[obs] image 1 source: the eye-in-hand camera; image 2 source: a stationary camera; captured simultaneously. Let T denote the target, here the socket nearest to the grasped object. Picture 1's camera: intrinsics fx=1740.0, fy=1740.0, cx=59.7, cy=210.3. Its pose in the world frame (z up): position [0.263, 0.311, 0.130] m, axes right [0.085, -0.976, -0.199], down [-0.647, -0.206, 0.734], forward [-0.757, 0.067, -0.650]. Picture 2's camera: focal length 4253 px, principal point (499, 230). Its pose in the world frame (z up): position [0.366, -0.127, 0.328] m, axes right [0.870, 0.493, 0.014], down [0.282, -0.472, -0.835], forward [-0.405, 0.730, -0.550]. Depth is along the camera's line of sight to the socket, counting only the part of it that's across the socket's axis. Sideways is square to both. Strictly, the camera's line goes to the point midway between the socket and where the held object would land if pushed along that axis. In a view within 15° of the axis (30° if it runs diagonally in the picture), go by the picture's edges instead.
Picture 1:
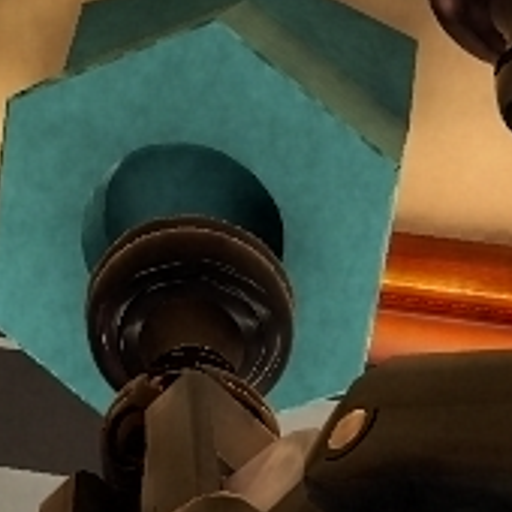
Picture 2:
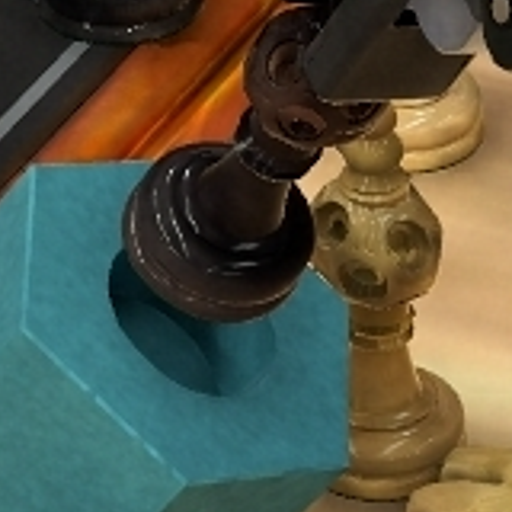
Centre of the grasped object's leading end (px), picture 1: (189, 309)
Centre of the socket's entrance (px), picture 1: (181, 243)
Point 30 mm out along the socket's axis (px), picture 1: (142, 293)
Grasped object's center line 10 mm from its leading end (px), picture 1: (189, 339)
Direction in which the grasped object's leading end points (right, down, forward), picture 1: [0.07, -0.34, 0.94]
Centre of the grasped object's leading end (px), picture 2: (209, 246)
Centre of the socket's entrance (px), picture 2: (192, 314)
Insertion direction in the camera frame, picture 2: [-0.57, 0.57, 0.59]
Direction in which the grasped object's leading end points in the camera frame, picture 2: [-0.40, 0.56, 0.73]
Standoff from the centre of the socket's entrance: 15.3 mm
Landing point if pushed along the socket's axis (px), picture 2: (154, 304)
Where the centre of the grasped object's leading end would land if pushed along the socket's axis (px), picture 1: (206, 283)

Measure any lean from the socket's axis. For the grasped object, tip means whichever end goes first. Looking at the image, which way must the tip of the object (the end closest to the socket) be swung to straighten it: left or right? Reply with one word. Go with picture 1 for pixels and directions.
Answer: right

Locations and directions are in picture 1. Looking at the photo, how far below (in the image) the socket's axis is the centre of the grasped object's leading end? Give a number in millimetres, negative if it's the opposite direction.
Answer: 5.7

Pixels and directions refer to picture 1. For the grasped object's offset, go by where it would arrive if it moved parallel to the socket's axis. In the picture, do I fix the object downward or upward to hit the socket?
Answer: Fix it upward in the picture.

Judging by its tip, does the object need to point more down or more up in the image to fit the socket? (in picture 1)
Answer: down

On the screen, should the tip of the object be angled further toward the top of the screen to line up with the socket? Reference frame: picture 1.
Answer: No

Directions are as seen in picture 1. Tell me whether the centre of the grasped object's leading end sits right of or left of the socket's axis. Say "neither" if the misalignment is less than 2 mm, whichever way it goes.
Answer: Right

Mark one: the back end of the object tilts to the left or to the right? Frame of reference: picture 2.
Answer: left

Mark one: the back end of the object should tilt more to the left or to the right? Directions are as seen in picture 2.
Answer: right
